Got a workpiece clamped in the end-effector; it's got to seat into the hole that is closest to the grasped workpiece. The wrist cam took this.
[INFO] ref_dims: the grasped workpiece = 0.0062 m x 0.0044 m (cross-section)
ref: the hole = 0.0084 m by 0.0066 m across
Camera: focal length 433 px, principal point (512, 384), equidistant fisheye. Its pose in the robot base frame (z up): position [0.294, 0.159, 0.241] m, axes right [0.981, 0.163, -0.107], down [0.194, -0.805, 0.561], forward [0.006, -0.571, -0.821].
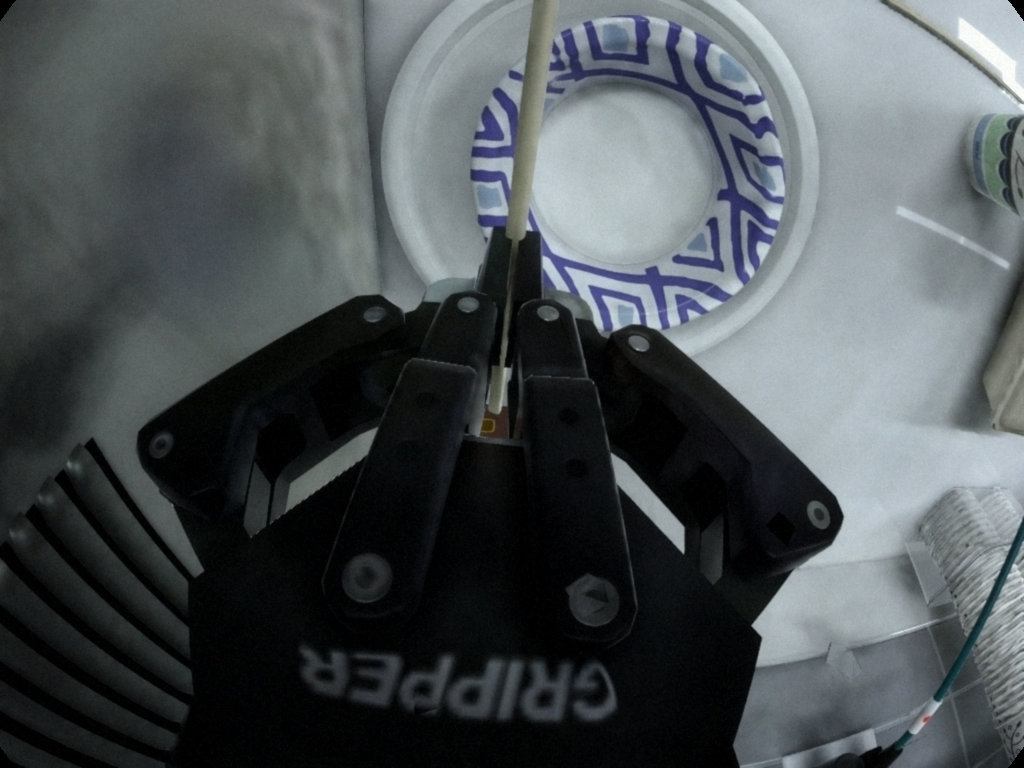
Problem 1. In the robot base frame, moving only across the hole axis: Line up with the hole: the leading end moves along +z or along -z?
+z

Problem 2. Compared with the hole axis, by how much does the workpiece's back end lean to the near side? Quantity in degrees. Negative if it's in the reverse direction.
-0.5

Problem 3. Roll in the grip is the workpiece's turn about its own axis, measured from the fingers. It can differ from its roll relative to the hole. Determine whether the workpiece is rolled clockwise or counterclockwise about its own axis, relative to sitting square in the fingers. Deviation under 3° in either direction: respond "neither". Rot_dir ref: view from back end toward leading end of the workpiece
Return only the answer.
Clockwise

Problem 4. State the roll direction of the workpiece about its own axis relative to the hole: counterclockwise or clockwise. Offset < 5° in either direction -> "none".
Clockwise

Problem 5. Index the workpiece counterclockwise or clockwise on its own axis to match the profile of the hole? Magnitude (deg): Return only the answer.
22.9° counterclockwise

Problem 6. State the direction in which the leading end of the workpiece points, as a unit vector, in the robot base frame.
[0.01, -0.88, -0.47]

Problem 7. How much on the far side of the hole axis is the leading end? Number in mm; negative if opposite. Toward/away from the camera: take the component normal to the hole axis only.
3.3

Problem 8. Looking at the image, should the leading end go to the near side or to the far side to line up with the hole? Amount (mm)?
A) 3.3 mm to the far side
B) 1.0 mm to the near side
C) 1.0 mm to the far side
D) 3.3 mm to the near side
D

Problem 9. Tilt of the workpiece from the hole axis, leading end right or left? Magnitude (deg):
0.6° right

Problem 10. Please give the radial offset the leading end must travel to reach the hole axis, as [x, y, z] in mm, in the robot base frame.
[-3.4, -1.7, 3.1]
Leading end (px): (494, 409)
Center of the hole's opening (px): (485, 425)
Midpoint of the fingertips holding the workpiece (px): (512, 256)
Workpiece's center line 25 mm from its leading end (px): (497, 388)
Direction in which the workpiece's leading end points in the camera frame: [-0.08, 0.45, 0.89]
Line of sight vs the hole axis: 20.6°
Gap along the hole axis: 15.7 mm
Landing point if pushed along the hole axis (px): (493, 420)
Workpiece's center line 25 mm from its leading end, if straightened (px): (497, 388)
